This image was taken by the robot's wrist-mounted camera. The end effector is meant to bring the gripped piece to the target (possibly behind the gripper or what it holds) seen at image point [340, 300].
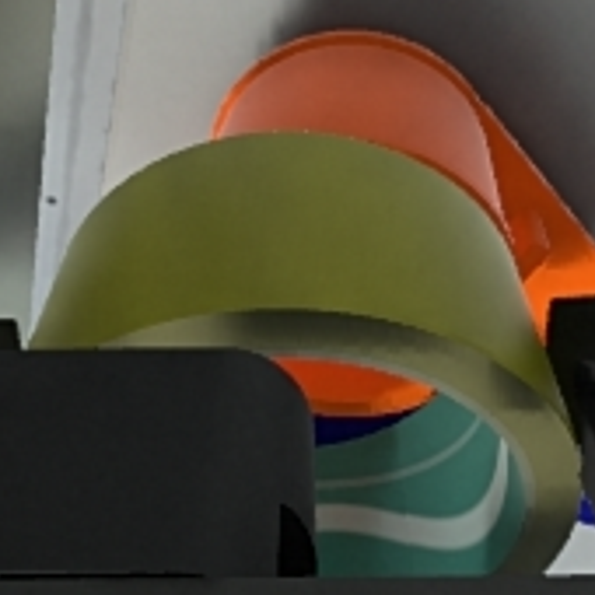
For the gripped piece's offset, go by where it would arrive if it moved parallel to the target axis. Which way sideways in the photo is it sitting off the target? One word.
left

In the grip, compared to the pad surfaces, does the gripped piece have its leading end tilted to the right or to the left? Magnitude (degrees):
0°

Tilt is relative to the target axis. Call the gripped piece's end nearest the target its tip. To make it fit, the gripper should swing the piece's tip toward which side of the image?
Right

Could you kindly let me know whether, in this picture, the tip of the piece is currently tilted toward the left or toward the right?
The tip is tilted toward the left.

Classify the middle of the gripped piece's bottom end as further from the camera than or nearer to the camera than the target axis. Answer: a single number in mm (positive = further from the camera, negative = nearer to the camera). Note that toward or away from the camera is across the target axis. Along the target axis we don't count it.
4

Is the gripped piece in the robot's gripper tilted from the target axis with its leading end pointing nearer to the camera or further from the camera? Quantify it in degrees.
1° nearer
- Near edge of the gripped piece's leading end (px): (309, 129)
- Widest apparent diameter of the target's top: 350 px
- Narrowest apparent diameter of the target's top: 272 px
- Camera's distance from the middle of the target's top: 16.3 cm
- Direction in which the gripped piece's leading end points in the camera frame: [-0.01, -0.61, 0.79]
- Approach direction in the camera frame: [0.08, -0.58, 0.81]
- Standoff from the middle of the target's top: 7 mm
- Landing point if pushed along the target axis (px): (293, 308)
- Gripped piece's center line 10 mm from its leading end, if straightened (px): (284, 365)
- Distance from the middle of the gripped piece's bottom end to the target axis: 10 mm
